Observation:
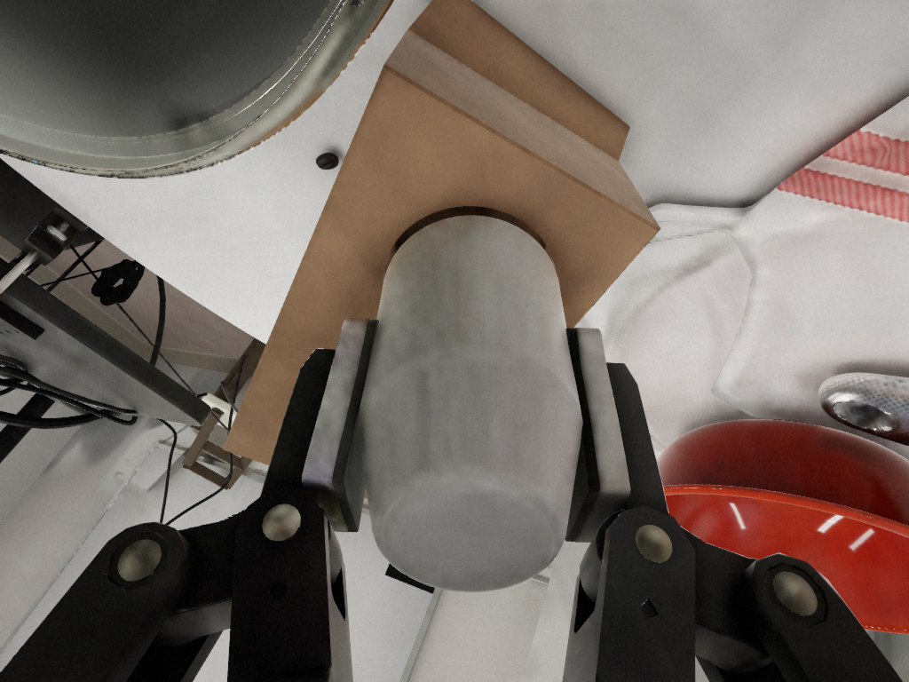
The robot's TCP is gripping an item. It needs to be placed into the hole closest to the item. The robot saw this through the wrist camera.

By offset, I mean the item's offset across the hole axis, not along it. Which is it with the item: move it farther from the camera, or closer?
Move it farther from the camera, 3 mm.
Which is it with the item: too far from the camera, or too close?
Too close to the camera, 3 mm.
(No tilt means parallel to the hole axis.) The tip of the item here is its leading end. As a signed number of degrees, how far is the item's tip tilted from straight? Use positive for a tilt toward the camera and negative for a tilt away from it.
-5°
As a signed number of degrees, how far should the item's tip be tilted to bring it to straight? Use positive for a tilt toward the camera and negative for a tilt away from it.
+5°
